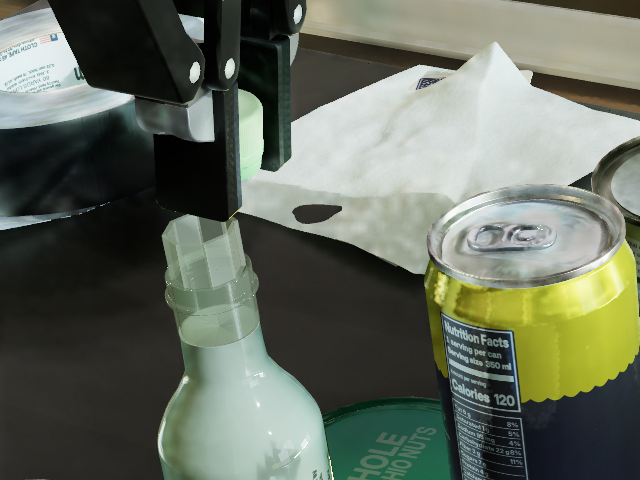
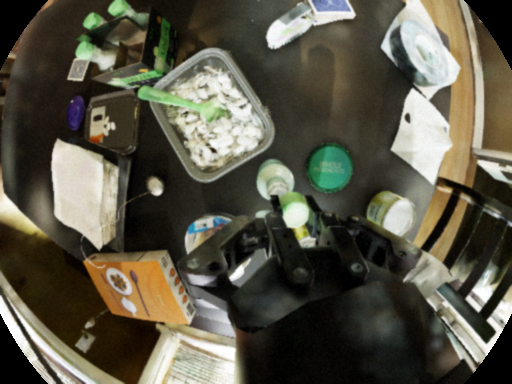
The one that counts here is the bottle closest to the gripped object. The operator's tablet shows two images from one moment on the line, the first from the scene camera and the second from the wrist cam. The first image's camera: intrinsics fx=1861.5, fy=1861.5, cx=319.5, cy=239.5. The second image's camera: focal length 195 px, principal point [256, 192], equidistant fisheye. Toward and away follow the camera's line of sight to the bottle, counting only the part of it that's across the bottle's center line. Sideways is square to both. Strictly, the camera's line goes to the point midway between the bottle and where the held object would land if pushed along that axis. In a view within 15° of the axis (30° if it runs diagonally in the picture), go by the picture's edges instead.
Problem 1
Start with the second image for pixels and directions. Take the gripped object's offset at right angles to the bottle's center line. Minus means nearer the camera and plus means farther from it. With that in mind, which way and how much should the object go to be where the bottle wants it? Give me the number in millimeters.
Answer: -6.0 mm
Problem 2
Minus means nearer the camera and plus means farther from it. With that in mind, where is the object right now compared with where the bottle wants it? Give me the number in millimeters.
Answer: +6.0 mm
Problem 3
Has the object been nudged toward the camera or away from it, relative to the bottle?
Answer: Away from it
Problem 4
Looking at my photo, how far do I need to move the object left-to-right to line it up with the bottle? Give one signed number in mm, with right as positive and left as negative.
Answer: -7.1 mm
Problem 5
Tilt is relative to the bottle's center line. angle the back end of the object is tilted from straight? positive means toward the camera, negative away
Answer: -10.4°
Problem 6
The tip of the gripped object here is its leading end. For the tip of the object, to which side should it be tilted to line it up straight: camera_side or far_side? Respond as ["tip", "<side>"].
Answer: ["tip", "far_side"]
